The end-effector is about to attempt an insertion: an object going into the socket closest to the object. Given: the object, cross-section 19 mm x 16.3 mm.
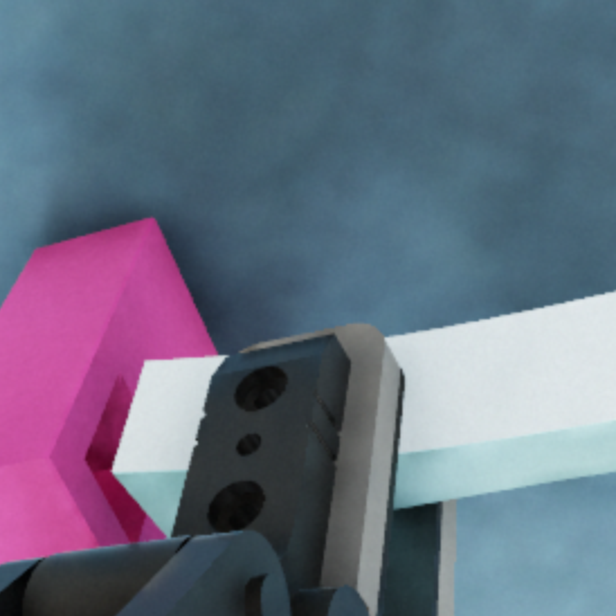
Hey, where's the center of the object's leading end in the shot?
(159, 451)

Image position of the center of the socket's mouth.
(127, 458)

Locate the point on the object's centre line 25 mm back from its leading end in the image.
(326, 420)

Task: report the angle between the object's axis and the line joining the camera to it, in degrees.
59

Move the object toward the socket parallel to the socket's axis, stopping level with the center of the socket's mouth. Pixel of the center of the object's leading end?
(107, 462)

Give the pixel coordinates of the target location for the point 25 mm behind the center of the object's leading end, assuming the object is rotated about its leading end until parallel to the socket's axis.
(333, 417)

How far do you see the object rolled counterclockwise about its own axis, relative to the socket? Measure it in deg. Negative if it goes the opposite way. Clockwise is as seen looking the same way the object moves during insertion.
11

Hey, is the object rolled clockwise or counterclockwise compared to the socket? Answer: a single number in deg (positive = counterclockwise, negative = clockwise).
11

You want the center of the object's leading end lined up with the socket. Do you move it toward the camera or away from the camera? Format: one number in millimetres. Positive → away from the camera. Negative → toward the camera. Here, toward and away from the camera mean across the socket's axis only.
6.5

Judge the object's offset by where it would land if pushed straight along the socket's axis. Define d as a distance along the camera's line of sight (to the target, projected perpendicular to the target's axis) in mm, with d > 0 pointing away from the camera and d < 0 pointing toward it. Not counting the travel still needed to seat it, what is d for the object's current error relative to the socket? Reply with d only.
-6.5

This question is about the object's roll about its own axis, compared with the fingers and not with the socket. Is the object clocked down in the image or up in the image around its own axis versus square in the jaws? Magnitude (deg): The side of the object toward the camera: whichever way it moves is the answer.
0°

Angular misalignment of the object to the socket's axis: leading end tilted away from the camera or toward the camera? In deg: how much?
7° away

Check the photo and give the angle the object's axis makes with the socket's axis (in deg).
7
